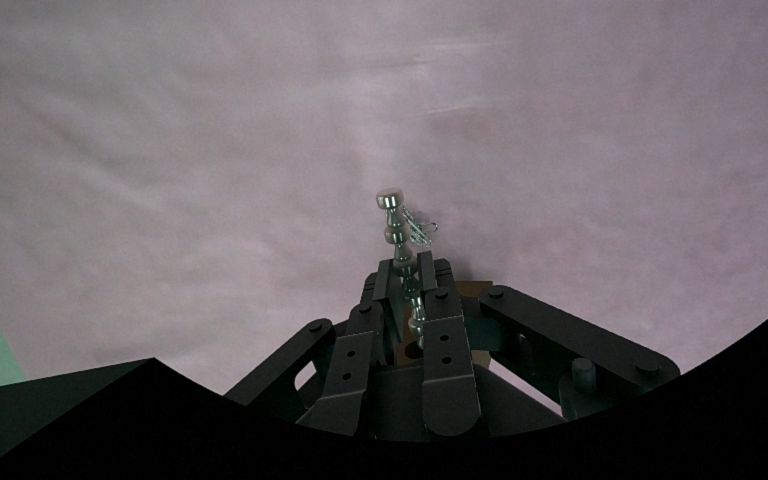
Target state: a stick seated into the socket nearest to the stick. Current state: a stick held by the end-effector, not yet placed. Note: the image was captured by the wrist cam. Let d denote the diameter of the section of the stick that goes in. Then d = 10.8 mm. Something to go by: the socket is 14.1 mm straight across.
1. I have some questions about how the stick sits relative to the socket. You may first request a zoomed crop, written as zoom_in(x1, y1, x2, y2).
zoom_in(370, 280, 470, 380)
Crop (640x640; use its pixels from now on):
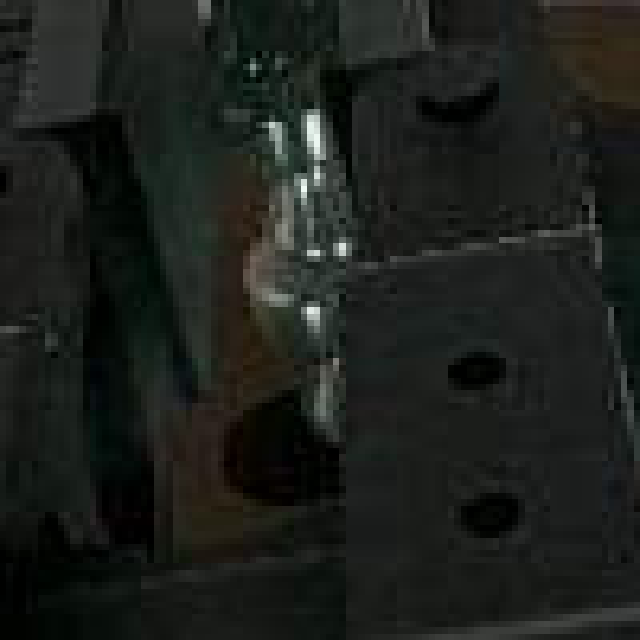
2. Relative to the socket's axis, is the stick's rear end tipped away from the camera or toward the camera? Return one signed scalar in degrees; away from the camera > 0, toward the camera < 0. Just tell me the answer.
1
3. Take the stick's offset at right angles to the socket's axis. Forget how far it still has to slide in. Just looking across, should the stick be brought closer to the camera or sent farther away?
farther away
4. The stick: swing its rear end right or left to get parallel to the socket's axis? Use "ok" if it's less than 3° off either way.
ok
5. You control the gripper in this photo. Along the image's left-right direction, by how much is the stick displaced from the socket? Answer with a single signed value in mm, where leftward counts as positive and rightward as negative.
-5 mm
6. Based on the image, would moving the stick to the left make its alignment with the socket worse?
No
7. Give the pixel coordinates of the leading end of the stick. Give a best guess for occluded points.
(364, 417)
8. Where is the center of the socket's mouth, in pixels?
(303, 443)
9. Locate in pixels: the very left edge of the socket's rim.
(218, 467)
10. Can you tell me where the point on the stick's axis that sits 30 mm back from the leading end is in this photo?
(277, 97)
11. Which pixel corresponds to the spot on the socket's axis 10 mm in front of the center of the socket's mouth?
(274, 344)
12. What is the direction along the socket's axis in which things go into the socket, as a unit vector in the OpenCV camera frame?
[0.26, 0.89, 0.38]
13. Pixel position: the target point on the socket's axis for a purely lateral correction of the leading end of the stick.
(295, 416)
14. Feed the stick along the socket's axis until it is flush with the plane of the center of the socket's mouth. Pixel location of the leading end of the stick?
(372, 445)
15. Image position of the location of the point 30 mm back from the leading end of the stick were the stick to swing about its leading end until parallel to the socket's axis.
(276, 99)
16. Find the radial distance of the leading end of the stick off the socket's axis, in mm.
6 mm
